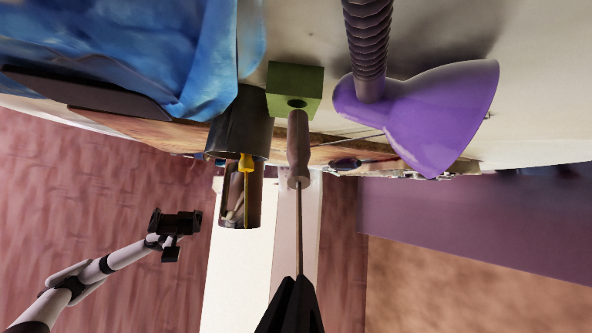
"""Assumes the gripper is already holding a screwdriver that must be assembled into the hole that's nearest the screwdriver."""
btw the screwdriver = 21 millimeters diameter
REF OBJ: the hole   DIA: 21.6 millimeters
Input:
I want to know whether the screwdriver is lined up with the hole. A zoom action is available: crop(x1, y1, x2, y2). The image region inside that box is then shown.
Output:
crop(230, 70, 350, 190)
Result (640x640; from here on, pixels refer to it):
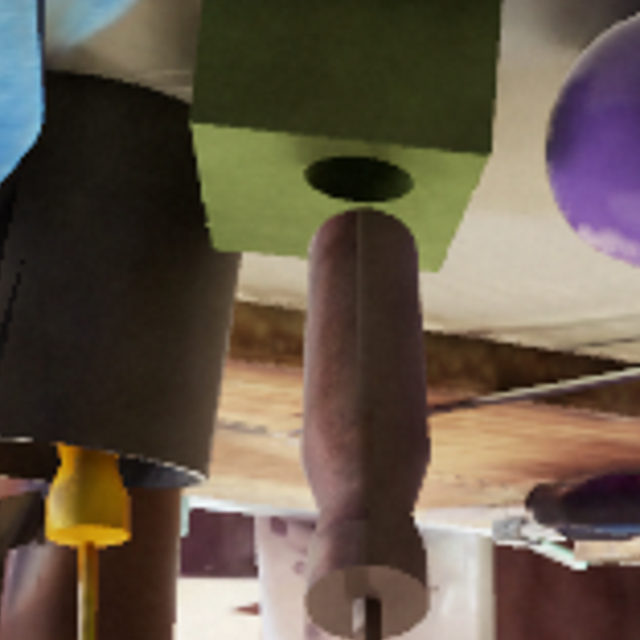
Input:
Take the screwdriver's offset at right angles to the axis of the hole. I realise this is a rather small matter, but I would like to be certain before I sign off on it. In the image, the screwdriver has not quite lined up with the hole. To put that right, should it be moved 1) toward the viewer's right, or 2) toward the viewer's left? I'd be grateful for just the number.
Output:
2
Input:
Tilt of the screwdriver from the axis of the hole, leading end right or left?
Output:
Left
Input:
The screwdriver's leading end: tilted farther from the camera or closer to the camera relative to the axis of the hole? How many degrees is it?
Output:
35 degrees farther
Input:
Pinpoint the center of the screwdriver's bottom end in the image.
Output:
(363, 242)
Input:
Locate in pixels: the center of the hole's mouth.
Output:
(359, 180)
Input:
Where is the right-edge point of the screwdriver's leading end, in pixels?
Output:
(408, 245)
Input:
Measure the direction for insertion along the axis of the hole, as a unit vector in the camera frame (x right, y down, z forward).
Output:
[0.08, -0.99, 0.11]
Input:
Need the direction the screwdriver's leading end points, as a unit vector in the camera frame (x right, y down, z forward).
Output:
[0.00, -0.75, 0.66]
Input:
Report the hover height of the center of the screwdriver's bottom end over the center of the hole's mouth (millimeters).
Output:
12
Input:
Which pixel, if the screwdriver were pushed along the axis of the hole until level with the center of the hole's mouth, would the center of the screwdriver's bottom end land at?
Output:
(368, 181)
